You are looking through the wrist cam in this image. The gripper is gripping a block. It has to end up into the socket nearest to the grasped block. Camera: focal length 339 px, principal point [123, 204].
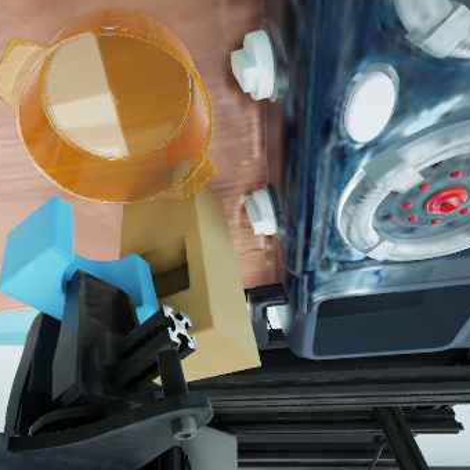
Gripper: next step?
Tilt the block's rear end 3° up in the image and 3° away from the camera, pivoting on its leading end. Roll it 10° clockwise, as seen from its rear end. Move the block 0.0205 m up in the image. Then guide it straight in.
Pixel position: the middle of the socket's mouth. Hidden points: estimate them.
[158, 271]
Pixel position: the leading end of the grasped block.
[131, 303]
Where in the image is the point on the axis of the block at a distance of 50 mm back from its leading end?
[53, 256]
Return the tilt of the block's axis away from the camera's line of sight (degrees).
46°
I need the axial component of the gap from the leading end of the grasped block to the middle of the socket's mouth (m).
0.0023 m
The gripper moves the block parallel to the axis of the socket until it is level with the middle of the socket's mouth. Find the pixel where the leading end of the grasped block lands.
[133, 305]
